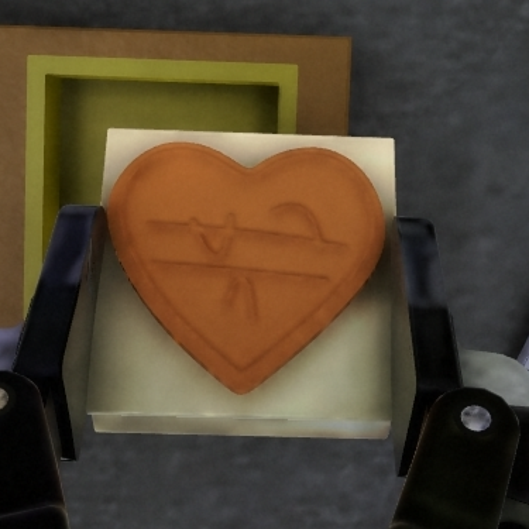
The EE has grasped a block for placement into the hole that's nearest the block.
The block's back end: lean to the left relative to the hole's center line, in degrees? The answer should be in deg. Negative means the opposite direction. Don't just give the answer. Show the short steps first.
Leading end at (246, 298)
20 mm back along its center line: (247, 261)
If it were straight, that would be at (236, 317)
The difference has a component of 10.2 px to the right
At about 6.01 px/mm, that's 10.2 / 6.01 = 1.7 mm
Its back end leans asin(1.7 / 20) = 5° that way, so its leading end points to the left
Answer: -5
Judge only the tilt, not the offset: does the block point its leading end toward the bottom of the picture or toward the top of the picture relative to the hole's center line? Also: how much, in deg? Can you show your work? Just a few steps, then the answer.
Leading end at (246, 298)
20 mm back along its center line: (247, 261)
If it were straight, that would be at (236, 317)
The difference has a component of 54.1 px toward the top of the picture
At about 5.98 px/mm, that's 54.1 / 5.98 = 9.0 mm
Its back end leans asin(9.0 / 20) = 27° that way, so its leading end points toward the bottom of the picture
Answer: 27° down
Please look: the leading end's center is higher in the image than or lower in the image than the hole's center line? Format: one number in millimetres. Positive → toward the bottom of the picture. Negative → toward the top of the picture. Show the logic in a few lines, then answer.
Leading end at (246, 298), hole at (158, 194)
Gap along the axis ≈ 38.1 mm
Pushed straight in, it lands at (261, 272)
Its miss has a component of 77.2 px toward the bottom of the picture
Scale that way ≈ 4.47 px/mm
Offset = 77.2 / 4.47 = 17.3 mm
Answer: 17.3
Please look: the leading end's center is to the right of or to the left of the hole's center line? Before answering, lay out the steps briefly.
Leading end at (246, 298), hole at (158, 194)
Gap along the axis ≈ 38.1 mm
Pushed straight in, it lands at (261, 272)
Its miss has a component of 102.4 px to the right
Scale that way ≈ 4.47 px/mm
Offset = 102.4 / 4.47 = 22.9 mm
Answer: Right
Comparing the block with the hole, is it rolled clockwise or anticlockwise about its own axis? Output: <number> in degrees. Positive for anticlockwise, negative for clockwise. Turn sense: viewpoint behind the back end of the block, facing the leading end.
1
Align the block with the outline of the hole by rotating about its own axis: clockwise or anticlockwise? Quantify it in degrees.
1° clockwise
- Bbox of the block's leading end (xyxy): [95, 169, 386, 439]
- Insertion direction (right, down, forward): [0.04, -0.09, 1.00]
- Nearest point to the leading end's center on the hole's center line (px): (122, 205)
